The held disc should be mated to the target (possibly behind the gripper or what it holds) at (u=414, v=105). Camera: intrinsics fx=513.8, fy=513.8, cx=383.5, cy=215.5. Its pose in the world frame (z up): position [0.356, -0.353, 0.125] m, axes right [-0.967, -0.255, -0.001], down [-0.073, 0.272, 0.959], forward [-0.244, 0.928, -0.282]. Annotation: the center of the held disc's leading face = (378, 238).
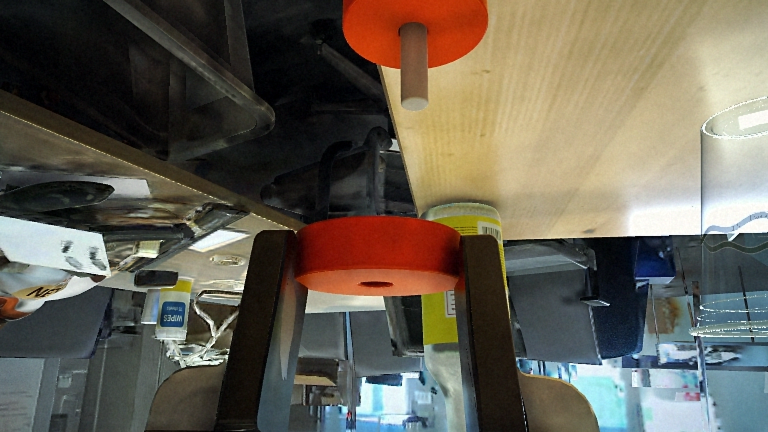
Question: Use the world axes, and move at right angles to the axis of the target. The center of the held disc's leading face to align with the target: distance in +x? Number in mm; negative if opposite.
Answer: -8.9

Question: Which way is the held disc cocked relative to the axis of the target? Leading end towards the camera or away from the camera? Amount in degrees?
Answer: away, 0.4°

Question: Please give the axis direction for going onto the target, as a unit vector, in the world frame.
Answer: [0.00, 0.00, -1.00]

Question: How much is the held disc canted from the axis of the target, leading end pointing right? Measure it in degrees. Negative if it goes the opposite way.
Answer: 0.3

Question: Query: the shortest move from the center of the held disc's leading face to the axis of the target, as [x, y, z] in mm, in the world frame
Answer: [-8.9, -0.3, 0.0]

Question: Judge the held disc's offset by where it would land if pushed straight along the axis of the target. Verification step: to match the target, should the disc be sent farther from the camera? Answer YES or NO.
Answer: YES

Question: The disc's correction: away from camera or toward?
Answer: Away from the camera.
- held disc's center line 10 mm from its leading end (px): (378, 283)
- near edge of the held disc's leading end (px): (374, 214)
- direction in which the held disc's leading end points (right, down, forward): [0.01, -0.96, 0.29]
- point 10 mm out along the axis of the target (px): (415, 143)
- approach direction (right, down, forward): [0.00, -0.96, 0.28]

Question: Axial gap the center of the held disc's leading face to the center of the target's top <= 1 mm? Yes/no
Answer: no
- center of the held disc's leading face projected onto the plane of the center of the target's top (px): (379, 101)
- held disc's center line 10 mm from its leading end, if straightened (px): (378, 283)
